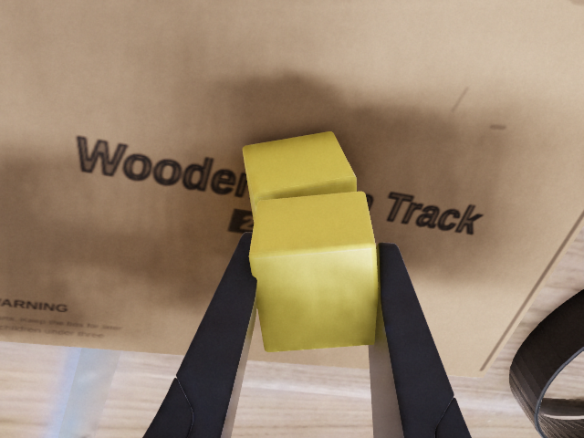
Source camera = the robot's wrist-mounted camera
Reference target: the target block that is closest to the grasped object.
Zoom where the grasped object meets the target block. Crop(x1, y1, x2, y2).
crop(200, 100, 470, 370)
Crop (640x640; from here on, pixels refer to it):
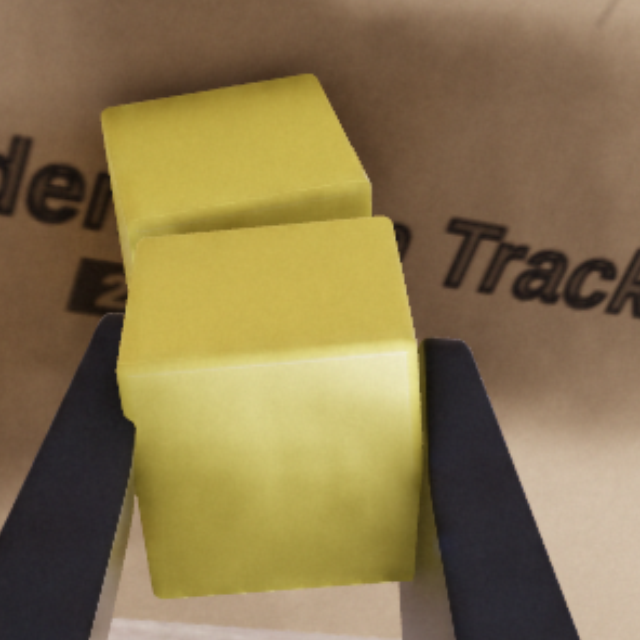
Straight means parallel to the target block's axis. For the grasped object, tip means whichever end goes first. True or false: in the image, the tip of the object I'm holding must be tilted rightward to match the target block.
False
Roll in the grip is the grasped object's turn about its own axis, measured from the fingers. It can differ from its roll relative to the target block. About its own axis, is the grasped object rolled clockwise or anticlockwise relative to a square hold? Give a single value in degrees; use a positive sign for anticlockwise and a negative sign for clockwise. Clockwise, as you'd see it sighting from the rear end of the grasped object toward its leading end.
+11
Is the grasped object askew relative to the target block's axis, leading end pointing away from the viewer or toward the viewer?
away
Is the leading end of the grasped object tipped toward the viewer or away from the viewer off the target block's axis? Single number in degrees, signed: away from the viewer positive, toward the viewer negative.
+11
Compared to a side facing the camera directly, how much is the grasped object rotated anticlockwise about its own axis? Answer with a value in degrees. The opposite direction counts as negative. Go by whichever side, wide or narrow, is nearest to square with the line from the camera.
+4
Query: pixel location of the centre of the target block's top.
[260, 304]
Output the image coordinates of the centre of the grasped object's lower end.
[274, 335]
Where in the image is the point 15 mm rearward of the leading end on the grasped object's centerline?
[276, 415]
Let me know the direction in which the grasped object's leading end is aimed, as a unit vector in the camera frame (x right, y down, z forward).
[0.02, -0.46, 0.89]
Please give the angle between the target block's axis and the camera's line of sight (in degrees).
38
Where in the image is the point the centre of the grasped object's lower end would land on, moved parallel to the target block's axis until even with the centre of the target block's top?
[261, 300]
